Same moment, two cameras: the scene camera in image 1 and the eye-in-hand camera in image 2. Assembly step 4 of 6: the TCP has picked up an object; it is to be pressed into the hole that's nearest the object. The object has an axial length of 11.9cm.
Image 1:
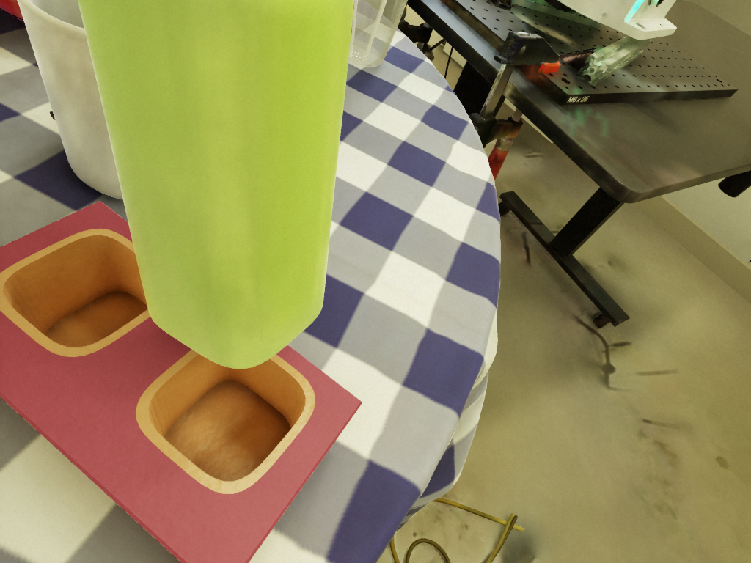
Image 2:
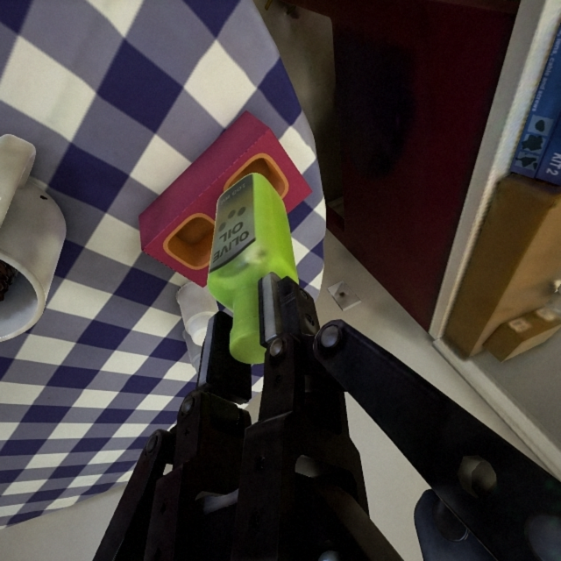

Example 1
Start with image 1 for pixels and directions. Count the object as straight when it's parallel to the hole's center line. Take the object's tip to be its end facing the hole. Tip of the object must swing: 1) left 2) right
1

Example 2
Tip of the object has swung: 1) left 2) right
2

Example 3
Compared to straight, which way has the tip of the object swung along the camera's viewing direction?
Toward the camera

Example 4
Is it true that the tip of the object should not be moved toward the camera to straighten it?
Yes

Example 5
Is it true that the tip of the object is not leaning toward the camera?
No

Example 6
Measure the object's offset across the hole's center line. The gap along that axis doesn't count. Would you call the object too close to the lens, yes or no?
No

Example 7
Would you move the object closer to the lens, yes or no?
Yes

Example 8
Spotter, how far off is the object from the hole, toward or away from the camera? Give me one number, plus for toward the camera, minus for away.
-15.7 mm

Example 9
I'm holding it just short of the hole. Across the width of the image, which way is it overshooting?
To the right.
